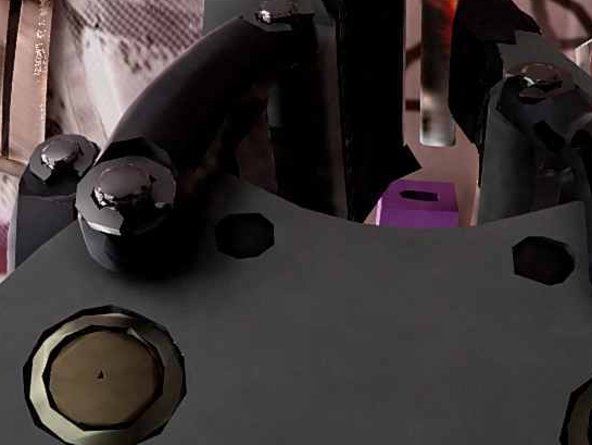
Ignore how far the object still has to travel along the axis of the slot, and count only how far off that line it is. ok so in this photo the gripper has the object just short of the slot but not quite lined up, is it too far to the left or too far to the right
too far to the right
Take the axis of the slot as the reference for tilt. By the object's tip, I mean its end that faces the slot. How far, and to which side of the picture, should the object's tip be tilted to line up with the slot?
5° to the left
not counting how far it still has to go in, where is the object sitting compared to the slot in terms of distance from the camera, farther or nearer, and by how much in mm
farther, 10.3 mm
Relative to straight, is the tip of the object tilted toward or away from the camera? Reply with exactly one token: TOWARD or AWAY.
AWAY
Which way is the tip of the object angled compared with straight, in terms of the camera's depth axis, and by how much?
Away from the camera, 7°
